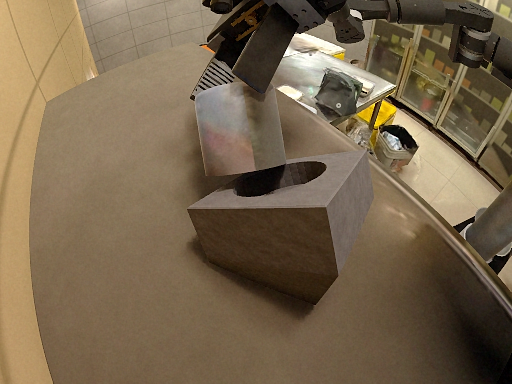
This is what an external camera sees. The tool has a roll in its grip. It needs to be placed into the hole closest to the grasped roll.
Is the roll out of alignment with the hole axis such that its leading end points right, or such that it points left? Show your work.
Leading end at (246, 168)
50 mm back along its center line: (234, 97)
If it were straight, that would be at (224, 98)
The difference has a component of 10.3 px right
At about 1.48 px/mm, that's 10.3 / 1.48 = 7.0 mm
Its tail end leans asin(7.0 / 50) = 8° that way, so its leading end points left
Answer: Left

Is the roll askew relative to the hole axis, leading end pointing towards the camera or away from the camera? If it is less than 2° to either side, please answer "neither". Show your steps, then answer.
If it were straight, the roll would be seen about 79° from end-on
It's seen about 85° from end-on
Its tail end leans 85 - 79 = 6° away from the camera, so its leading end points towards the camera
Answer: Towards

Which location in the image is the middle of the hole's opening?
(279, 176)

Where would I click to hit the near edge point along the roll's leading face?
(245, 172)

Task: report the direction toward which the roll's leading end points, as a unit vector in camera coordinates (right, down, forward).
[0.15, 0.97, 0.18]

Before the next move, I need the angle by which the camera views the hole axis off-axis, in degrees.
75°

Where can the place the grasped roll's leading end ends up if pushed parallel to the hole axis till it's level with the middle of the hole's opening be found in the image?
(248, 175)
